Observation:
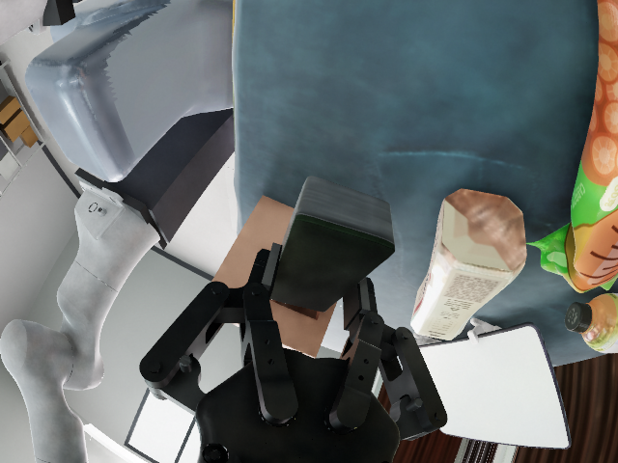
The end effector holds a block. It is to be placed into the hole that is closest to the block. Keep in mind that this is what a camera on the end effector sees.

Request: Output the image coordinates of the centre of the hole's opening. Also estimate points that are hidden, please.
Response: x=296, y=292
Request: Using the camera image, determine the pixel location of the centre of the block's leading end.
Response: x=298, y=289
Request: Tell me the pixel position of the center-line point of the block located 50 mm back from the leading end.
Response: x=315, y=264
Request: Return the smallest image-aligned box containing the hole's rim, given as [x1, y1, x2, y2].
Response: [260, 263, 329, 320]
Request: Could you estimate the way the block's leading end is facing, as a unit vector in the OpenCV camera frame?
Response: [-0.26, 0.51, 0.82]
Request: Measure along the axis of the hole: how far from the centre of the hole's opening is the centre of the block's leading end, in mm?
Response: Can't tell exactly from this far: about 0 to 12 mm. A closer look would help.
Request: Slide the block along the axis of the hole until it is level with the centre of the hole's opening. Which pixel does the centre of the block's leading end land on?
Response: x=296, y=292
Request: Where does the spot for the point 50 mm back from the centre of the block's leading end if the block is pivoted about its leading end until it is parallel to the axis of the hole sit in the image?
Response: x=312, y=269
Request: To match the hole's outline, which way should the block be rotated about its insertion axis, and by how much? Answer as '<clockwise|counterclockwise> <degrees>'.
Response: clockwise 10
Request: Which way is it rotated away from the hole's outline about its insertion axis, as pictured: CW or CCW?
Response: CCW
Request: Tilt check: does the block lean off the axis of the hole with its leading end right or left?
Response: Left
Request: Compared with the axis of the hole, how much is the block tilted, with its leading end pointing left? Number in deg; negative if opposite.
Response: 3
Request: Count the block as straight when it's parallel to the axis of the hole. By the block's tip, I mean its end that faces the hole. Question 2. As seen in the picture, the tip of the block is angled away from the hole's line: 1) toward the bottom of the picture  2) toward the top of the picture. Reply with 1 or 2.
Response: 1
